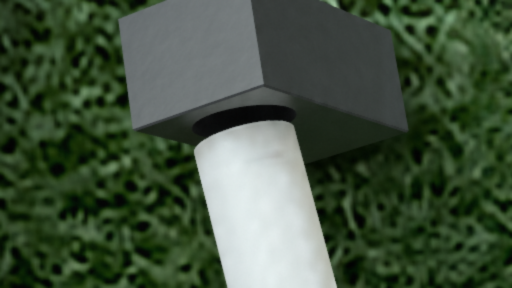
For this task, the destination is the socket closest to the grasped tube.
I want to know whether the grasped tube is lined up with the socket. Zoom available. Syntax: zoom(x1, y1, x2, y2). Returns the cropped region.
zoom(120, 18, 390, 288)
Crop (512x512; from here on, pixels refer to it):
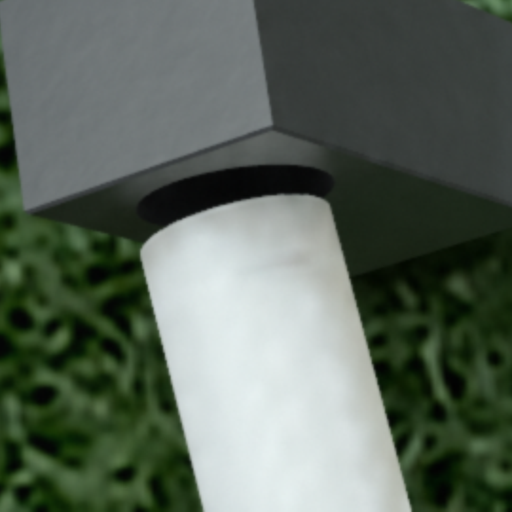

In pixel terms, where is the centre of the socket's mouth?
(235, 197)

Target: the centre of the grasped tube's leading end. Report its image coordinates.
(234, 229)

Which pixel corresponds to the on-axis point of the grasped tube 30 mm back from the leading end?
(283, 418)

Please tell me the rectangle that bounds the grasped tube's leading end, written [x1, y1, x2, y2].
[139, 193, 329, 263]

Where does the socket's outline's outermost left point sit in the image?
(135, 212)

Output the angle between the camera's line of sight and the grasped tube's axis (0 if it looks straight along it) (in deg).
74.4°

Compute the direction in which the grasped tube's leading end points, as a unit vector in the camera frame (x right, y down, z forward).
[-0.24, -0.93, 0.26]

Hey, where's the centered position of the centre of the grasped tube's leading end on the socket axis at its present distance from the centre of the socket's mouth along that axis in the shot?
(239, 223)

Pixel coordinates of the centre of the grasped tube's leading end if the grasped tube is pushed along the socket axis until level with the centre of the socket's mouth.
(230, 202)

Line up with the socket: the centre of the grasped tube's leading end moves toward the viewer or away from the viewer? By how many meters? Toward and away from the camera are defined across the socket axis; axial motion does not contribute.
toward, 0.0026 m

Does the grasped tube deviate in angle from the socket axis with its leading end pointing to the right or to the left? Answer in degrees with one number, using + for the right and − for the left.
-5.7

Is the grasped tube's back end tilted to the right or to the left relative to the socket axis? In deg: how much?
right, 5.7°
